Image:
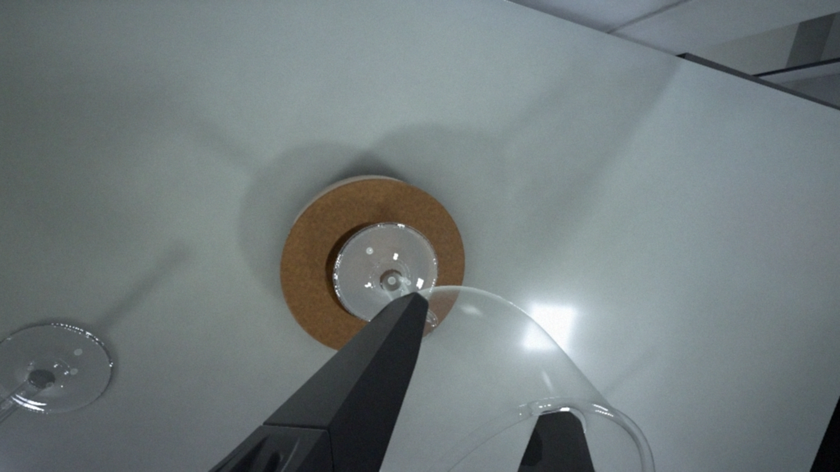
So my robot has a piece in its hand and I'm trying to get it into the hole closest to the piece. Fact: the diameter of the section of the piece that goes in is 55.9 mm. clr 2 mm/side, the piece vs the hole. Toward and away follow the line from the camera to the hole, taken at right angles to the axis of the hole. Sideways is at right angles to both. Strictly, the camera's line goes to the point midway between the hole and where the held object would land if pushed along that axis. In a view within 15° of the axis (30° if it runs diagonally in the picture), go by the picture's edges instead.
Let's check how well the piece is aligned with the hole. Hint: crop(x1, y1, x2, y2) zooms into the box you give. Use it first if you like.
crop(50, 22, 500, 472)
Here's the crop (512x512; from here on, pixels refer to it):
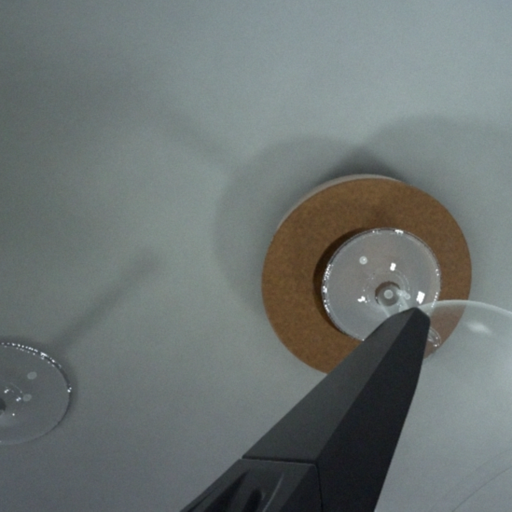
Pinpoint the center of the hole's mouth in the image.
(373, 284)
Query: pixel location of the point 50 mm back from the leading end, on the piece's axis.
(407, 331)
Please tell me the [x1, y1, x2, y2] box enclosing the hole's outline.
[312, 225, 430, 339]
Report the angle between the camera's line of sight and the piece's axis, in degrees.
21 deg
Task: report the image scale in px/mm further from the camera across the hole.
1.9
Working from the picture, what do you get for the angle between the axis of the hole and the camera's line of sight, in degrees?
20 deg
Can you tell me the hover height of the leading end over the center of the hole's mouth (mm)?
16.2 mm
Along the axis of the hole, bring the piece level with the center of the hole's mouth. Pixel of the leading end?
(378, 275)
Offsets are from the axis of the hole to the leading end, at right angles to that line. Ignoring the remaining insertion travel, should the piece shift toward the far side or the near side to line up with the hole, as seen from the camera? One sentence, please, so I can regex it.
It should shift toward the far side.
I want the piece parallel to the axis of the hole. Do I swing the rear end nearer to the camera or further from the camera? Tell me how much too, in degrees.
0 deg
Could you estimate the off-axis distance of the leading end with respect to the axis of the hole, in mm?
4.9 mm
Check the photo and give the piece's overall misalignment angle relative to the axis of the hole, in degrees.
0 deg
